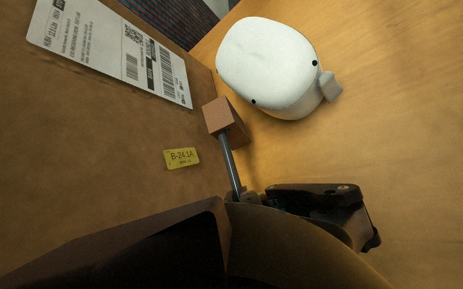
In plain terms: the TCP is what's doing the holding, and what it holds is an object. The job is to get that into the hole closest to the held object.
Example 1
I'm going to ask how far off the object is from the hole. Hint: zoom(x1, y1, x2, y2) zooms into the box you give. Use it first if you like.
zoom(170, 90, 270, 190)
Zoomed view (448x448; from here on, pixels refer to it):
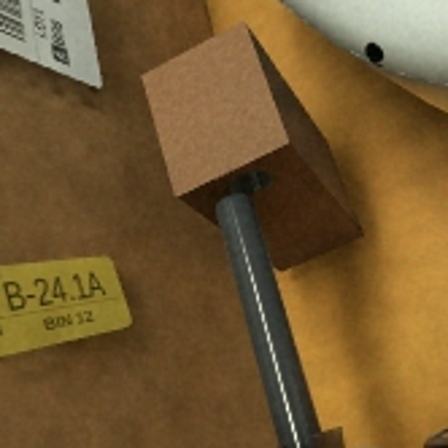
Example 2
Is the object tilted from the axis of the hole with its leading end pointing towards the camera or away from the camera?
away
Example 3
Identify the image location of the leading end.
[233, 201]
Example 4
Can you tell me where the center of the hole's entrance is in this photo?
[250, 183]
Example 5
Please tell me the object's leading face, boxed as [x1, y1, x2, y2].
[214, 190, 251, 212]
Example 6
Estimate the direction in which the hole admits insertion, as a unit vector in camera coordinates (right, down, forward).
[-0.29, -0.87, 0.40]
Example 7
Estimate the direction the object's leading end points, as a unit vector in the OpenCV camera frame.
[-0.26, -0.85, 0.46]
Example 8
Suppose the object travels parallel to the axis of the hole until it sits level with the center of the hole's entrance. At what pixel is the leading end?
[230, 193]
